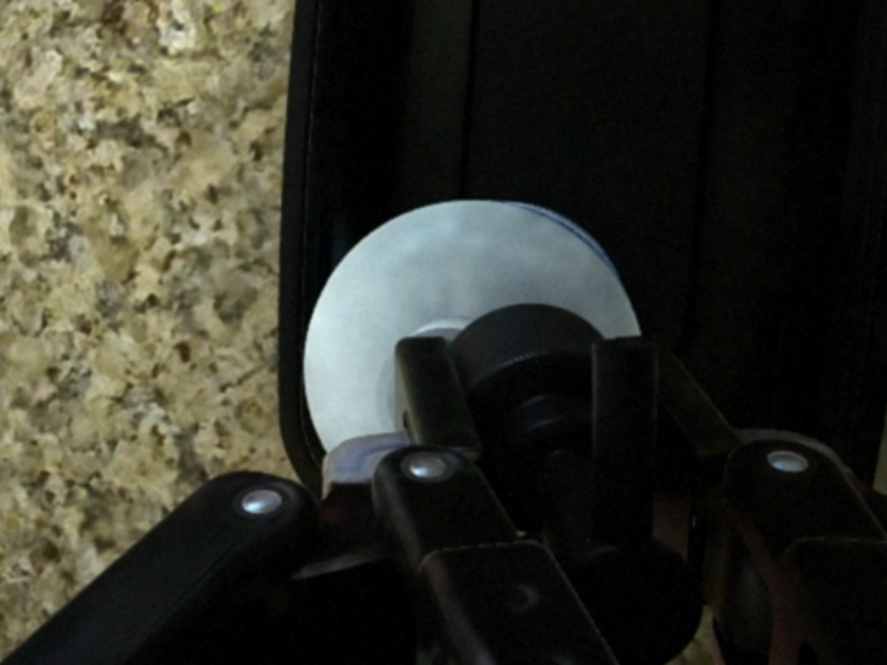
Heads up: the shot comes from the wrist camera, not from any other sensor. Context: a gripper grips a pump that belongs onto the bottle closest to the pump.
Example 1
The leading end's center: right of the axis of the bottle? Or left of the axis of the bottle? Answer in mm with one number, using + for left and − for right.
-13.4
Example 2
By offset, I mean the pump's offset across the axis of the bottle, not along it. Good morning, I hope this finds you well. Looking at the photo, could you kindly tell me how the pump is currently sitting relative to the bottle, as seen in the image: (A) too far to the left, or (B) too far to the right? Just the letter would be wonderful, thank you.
B
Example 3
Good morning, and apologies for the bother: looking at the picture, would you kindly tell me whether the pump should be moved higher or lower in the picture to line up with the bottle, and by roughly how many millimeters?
Lower, by 4.5 mm
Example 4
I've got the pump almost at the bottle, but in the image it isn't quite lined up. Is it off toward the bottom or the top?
top
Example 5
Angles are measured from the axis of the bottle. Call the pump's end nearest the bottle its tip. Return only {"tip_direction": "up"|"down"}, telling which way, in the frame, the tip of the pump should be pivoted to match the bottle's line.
{"tip_direction": "down"}
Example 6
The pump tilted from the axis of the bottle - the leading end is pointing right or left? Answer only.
left
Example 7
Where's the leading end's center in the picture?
[526, 387]
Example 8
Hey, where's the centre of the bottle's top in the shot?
[447, 400]
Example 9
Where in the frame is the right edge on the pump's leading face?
[618, 381]
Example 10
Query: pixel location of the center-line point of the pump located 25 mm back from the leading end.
[563, 470]
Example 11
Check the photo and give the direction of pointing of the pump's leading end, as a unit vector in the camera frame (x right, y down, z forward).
[0.00, -0.28, 0.96]
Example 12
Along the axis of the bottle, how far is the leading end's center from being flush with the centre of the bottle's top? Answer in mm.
Hard to tell from nearly end-on: about 4 to 24 mm. A side view would help.
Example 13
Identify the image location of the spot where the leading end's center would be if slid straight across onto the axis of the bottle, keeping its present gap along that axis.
[437, 413]
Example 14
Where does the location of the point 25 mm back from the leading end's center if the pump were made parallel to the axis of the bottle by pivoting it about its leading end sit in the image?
[516, 415]
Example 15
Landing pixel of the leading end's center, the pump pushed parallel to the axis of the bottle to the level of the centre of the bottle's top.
[529, 375]
